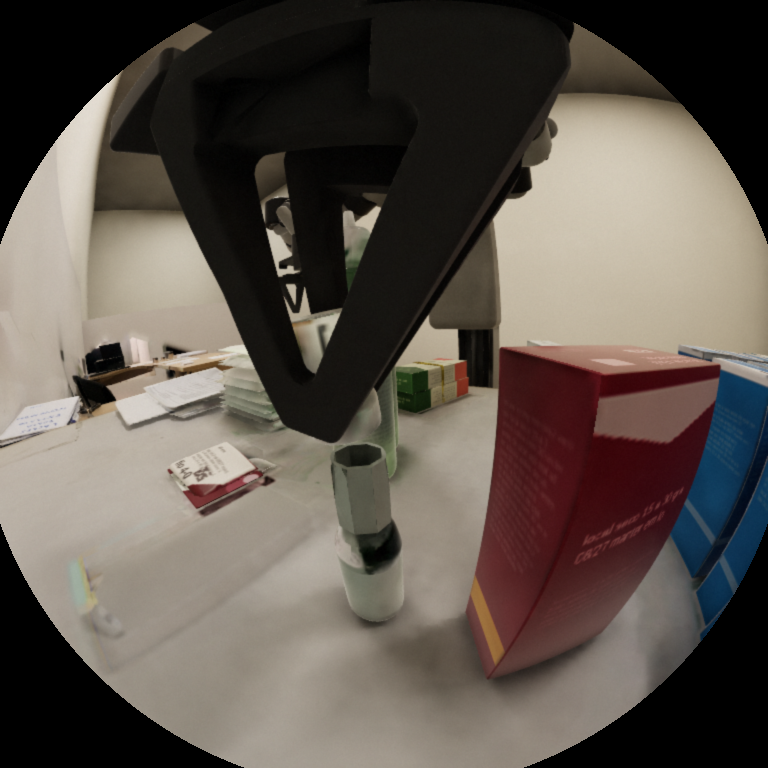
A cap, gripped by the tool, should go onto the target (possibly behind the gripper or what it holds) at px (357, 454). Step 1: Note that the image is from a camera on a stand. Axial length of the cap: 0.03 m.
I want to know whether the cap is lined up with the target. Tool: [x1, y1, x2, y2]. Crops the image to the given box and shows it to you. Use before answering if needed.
[230, 340, 460, 570]
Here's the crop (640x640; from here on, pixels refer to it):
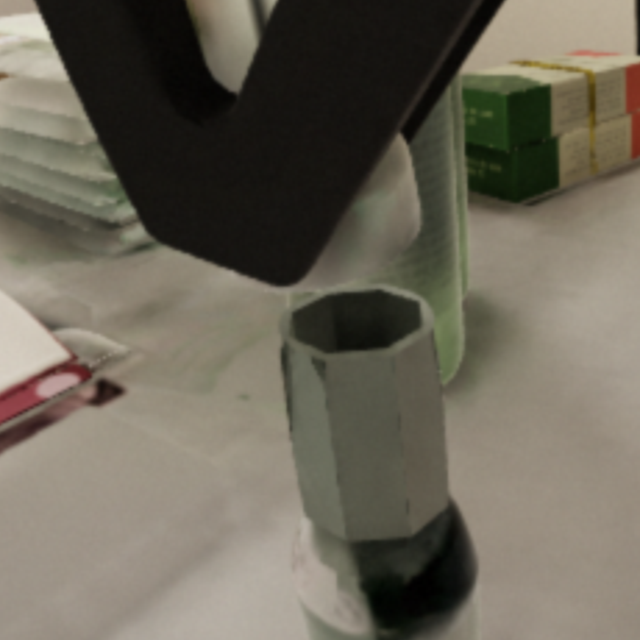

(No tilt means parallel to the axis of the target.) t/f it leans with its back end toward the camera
true

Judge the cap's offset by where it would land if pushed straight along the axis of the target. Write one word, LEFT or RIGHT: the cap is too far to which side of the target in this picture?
LEFT

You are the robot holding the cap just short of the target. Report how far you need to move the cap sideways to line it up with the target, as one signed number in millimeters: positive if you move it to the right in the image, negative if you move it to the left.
+2.6 mm

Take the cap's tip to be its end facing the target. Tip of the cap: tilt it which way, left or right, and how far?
8° to the left

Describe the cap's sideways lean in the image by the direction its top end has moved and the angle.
Left, 8°

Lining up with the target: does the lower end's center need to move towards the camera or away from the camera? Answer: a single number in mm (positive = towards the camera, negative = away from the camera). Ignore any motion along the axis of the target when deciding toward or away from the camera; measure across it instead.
-1.2

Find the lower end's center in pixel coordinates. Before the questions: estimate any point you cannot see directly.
[320, 235]

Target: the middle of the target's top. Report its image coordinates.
[355, 319]

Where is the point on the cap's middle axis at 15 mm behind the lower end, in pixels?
[283, 88]

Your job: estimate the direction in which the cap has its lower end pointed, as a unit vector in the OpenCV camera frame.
[0.17, 0.93, 0.33]

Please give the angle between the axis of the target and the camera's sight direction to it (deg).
63

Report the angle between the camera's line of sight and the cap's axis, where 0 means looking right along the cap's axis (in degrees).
65

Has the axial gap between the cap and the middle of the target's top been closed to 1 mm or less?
No

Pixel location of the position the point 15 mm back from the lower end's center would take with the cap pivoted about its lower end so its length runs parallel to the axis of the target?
[304, 81]

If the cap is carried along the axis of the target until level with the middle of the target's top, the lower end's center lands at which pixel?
[330, 327]
